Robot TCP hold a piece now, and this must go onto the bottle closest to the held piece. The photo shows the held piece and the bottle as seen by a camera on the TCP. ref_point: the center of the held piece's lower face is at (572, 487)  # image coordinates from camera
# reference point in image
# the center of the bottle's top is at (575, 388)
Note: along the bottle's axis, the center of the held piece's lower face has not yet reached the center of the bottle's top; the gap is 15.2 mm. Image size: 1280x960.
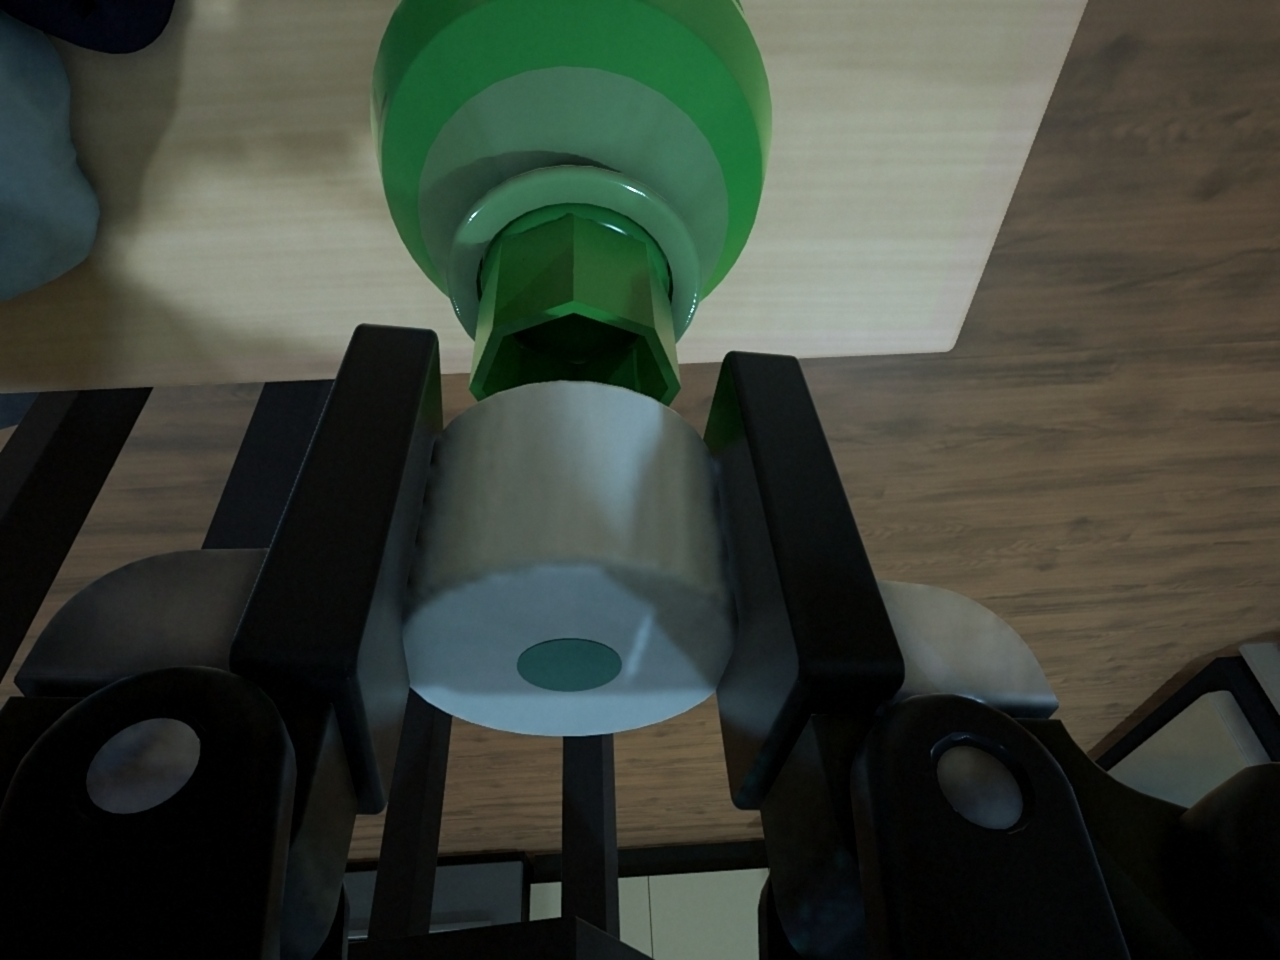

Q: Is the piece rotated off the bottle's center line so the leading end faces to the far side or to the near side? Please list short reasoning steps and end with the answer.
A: Leading end at (572, 487)
20 mm back along its center line: (569, 659)
If it were straight, that would be at (572, 663)
The difference has a component of 3.8 px to the near side
At about 5.41 px/mm, that's 3.8 / 5.41 = 0.7 mm
Its tail end leans asin(0.7 / 20) = 2° that way, so its leading end points to the far side
=> far side

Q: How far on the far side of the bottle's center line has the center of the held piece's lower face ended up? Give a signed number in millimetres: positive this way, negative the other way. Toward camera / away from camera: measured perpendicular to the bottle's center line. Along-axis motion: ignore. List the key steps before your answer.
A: Leading end at (572, 487), bottle at (575, 388)
Gap along the axis ≈ 15.2 mm
Pushed straight on, it lands at (572, 388)
Its miss has a component of 0.5 px to the near side
Scale that way ≈ 6.33 px/mm
Offset = 0.5 / 6.33 = 0.1 mm
=> -0.1

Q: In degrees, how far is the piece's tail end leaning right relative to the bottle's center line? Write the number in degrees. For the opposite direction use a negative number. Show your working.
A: Leading end at (572, 487)
20 mm back along its center line: (569, 659)
If it were straight, that would be at (572, 663)
The difference has a component of 2.4 px left
At about 11.57 px/mm, that's 2.4 / 11.57 = 0.2 mm
Its tail end leans asin(0.2 / 20) = 1° that way, so its leading end points right
=> -1

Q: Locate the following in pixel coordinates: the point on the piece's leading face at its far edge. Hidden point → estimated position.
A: (572, 572)

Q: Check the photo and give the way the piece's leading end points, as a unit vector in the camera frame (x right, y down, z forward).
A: [-0.05, -0.74, 0.67]

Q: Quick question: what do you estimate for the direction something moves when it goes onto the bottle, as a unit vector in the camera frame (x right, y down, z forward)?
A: [-0.05, -0.76, 0.65]
